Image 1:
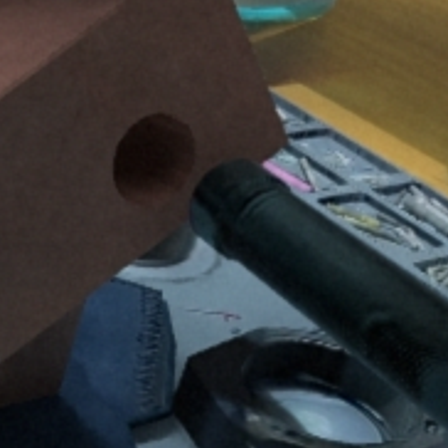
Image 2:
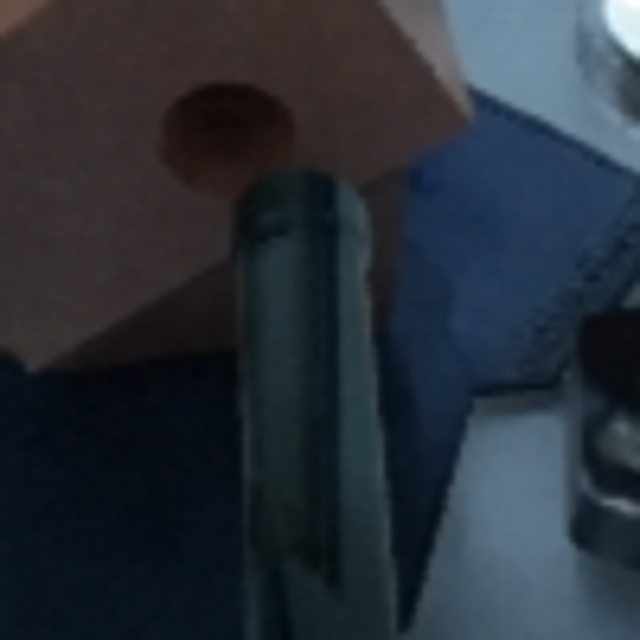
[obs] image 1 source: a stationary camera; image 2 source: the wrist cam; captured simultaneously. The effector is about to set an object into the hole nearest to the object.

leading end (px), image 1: (224,197)
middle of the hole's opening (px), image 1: (154,160)
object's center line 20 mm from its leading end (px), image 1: (328,275)
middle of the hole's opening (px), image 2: (228,139)
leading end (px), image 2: (297,210)
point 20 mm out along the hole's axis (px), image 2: (233,264)
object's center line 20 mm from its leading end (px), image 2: (308,375)
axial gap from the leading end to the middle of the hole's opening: 7.7 mm
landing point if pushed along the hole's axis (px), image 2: (293,165)
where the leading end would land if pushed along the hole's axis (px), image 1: (188,179)

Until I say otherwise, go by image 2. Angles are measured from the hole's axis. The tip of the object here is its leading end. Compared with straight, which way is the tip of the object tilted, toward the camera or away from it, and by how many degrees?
Toward the camera, 8°

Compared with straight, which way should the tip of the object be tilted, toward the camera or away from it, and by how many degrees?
Away from the camera, 8°

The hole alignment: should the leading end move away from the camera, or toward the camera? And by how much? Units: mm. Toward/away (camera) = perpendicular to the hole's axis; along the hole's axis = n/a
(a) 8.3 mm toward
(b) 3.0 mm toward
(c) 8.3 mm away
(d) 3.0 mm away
b
